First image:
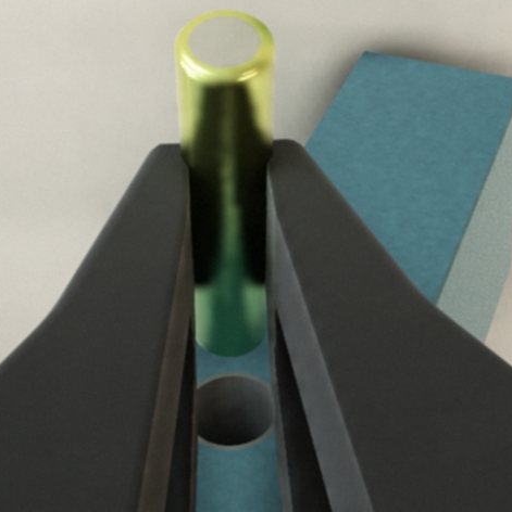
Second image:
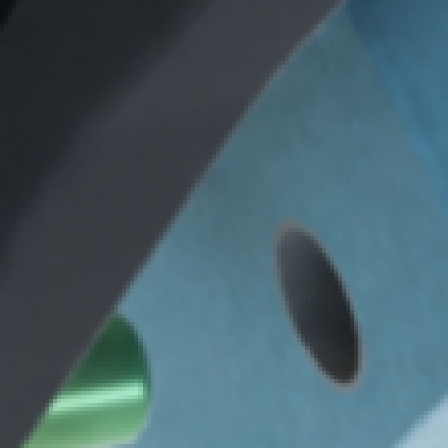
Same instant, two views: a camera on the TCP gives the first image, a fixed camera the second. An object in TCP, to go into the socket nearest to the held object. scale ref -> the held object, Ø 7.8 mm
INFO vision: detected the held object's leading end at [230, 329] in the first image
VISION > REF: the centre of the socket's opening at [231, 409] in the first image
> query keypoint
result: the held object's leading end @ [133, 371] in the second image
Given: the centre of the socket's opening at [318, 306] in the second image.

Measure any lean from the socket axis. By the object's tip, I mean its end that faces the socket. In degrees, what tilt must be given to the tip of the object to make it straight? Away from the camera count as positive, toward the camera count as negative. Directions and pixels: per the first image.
-15°
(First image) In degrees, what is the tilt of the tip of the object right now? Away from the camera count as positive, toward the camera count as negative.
+15°
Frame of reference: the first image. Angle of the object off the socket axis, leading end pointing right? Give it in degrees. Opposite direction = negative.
-1
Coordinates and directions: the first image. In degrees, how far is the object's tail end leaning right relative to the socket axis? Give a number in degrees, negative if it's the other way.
+1
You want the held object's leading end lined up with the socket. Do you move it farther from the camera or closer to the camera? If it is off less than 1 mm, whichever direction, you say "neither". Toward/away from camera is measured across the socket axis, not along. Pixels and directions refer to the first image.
neither
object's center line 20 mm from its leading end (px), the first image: [228, 208]
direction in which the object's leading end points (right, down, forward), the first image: [0.00, 0.73, 0.69]
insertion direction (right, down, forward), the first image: [0.03, 0.88, 0.48]
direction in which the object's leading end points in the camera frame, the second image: [0.86, -0.23, 0.46]
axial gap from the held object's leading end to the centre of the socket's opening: 11.8 mm
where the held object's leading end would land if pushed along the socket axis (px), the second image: [315, 297]
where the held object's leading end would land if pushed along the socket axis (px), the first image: [235, 412]
